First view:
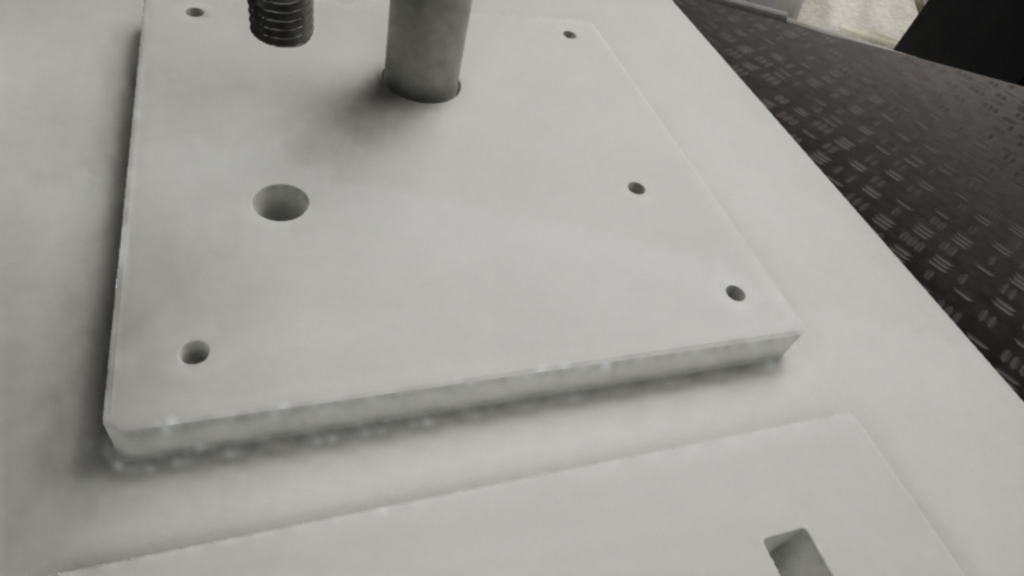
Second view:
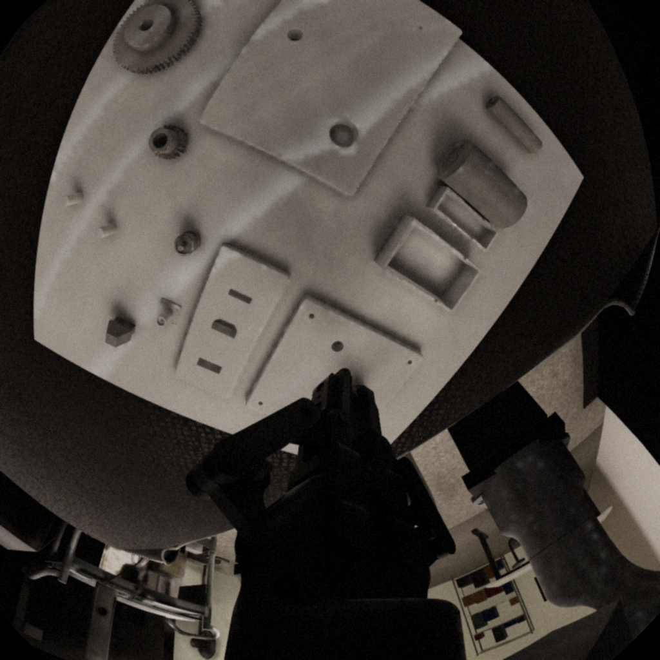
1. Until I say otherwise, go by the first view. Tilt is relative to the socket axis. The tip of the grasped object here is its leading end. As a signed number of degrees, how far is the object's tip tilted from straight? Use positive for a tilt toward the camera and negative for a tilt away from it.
-7°
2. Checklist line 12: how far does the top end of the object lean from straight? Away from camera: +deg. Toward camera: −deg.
-7°
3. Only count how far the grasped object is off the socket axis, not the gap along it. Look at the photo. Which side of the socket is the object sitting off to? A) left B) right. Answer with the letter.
B
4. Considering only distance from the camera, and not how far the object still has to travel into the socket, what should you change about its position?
Move it closer to the camera
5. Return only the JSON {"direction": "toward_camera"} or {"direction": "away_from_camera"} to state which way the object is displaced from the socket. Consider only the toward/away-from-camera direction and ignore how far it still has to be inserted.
{"direction": "away_from_camera"}
